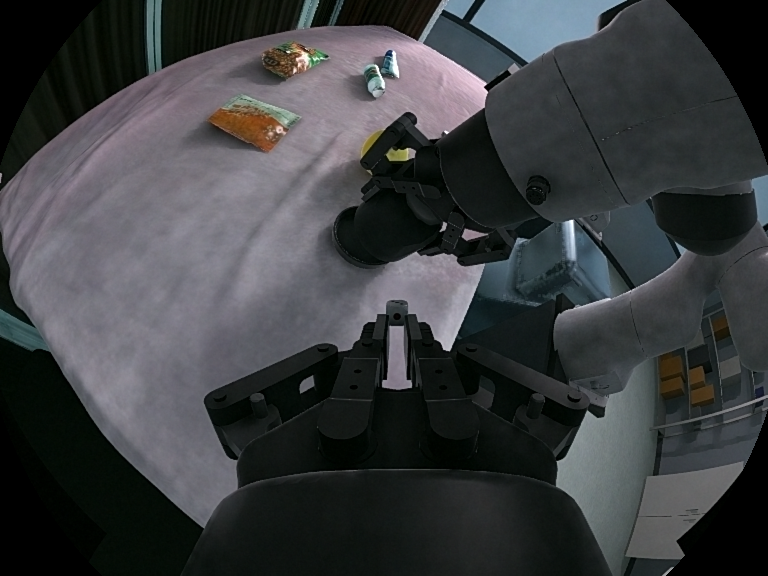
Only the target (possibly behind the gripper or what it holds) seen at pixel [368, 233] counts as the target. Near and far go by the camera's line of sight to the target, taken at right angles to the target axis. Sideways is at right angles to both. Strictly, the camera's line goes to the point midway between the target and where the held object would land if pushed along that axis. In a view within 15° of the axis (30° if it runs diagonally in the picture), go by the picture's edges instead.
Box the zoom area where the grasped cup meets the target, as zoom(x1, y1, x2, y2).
zoom(270, 150, 440, 320)
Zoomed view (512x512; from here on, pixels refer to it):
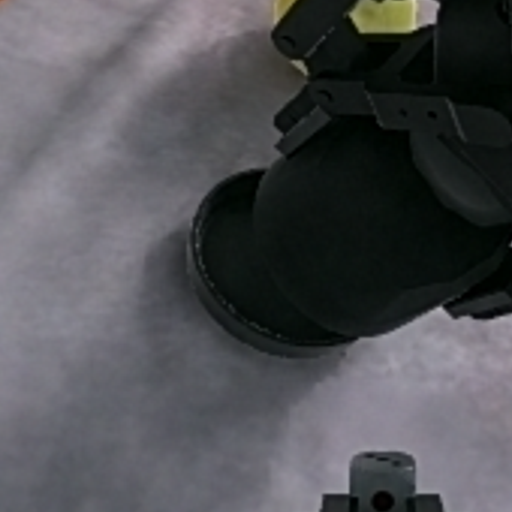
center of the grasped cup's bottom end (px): [346, 237]
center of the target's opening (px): [296, 251]
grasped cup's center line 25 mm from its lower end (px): [387, 210]
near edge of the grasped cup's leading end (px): [299, 311]
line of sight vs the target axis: 39°
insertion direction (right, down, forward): [-0.37, 0.38, 0.85]
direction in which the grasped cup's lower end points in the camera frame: [-0.54, 0.20, 0.82]
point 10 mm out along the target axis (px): [305, 236]
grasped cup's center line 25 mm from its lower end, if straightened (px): [374, 196]
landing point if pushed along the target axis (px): [322, 273]
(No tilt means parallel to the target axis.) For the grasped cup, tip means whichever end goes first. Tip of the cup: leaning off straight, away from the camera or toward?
Away
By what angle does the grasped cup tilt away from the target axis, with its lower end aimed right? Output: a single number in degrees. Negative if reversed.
-14
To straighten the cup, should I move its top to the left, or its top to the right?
Top to the left
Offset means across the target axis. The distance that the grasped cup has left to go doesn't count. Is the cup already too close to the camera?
Yes
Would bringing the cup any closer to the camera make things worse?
Yes
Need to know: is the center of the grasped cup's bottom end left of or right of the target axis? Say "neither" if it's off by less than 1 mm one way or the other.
right
